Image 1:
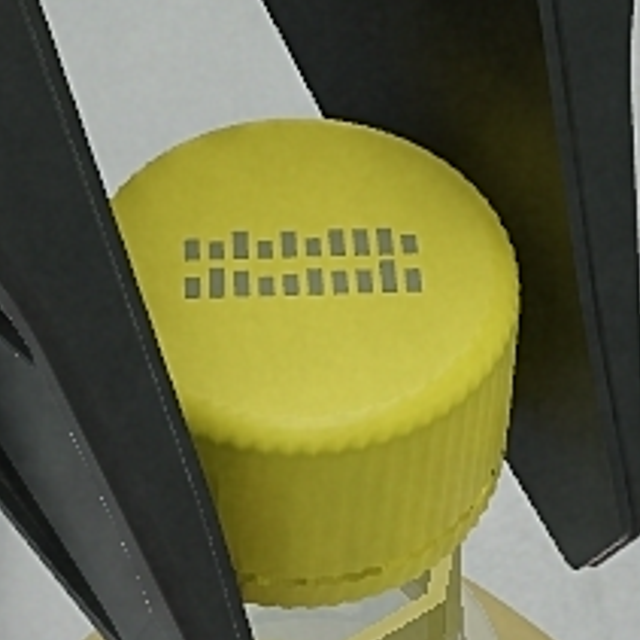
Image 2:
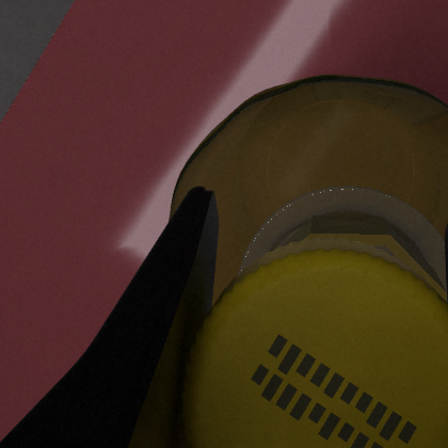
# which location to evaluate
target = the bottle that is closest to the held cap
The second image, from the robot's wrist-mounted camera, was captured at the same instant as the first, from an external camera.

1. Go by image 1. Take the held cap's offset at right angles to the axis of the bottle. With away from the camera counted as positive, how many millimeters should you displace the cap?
-4.1 mm

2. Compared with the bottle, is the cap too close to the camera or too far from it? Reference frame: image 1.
Too far

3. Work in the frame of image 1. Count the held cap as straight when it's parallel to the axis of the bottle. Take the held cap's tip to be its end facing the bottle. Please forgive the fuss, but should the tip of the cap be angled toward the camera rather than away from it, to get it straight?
Yes

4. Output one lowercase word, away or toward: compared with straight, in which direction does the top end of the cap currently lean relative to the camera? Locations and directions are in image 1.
toward

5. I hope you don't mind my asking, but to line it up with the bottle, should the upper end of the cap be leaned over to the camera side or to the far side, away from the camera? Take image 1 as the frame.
Far side

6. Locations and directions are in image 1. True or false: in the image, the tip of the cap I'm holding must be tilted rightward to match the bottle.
True
